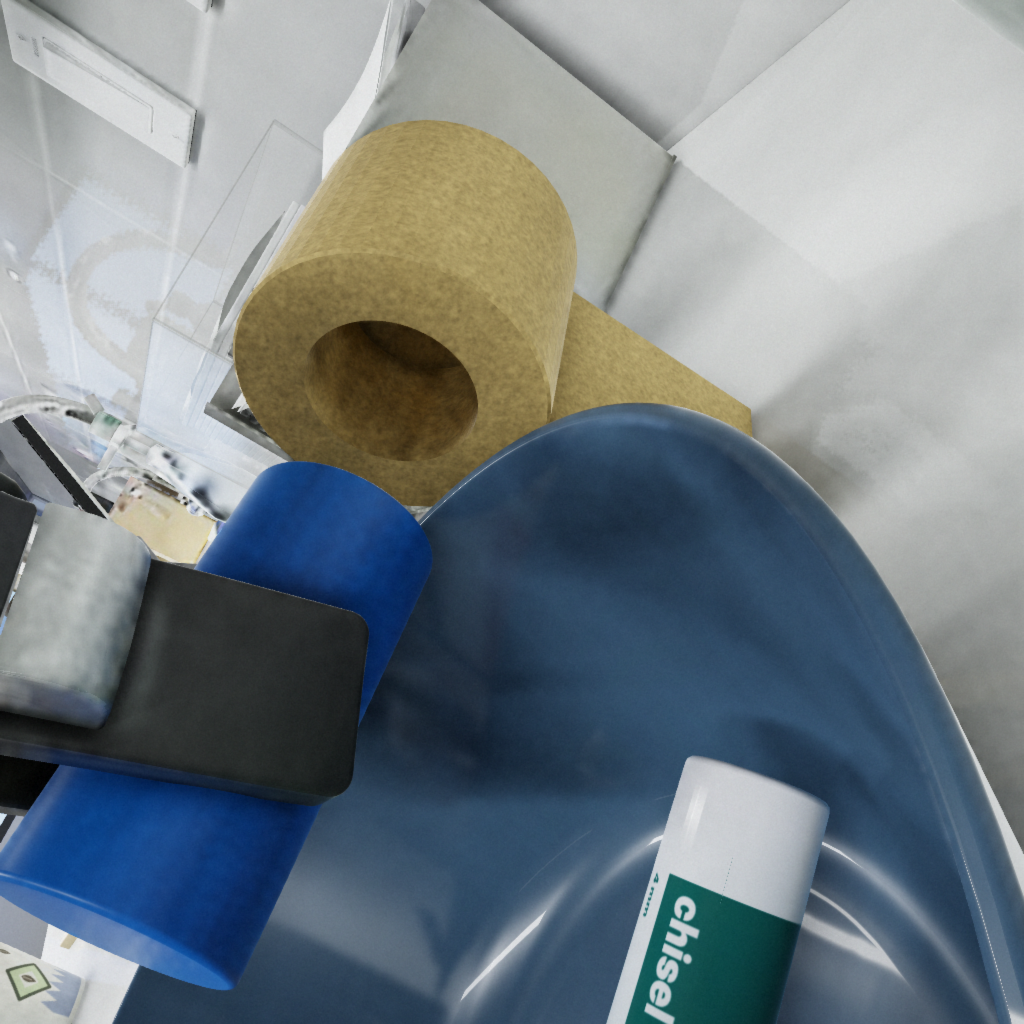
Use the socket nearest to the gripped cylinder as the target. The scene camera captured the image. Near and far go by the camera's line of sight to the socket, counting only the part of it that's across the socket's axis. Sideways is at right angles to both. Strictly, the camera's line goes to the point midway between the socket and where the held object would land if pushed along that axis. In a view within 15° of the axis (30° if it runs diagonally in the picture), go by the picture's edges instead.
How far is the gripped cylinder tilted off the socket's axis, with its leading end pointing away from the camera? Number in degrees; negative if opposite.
-6
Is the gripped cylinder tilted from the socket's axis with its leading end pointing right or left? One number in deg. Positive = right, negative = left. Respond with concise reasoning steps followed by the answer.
Leading end at [343, 529]
50 mm back along its center line: [163, 845]
If it were straight, that would be at [220, 852]
The difference has a component of 57.8 px left
At about 8.9 px/mm, that's 57.8 / 8.9 = 6.5 mm
Its back end leans asin(6.5 / 50) = 7° that way, so its leading end points right
Answer: 7
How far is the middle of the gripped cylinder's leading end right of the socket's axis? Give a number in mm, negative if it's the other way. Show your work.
Leading end at [343, 529], socket at [390, 395]
Gap along the axis ≈ 31.9 mm
Pushed straight in, it lands at [392, 396]
Its miss has a component of 2.6 px right
Scale that way ≈ 5.74 px/mm
Offset = 2.6 / 5.74 = 0.5 mm
Answer: 0.5
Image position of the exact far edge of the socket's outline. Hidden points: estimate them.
[368, 453]
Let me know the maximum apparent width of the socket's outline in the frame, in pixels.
181 px
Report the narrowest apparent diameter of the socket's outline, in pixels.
132 px
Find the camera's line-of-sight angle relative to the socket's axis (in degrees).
42°
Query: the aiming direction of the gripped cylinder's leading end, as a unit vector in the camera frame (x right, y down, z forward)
[0.30, -0.73, 0.61]
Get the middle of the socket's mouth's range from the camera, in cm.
15.8 cm
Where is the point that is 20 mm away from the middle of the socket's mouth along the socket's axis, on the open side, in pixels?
[360, 474]
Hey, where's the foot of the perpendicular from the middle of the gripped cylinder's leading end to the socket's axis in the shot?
[340, 528]
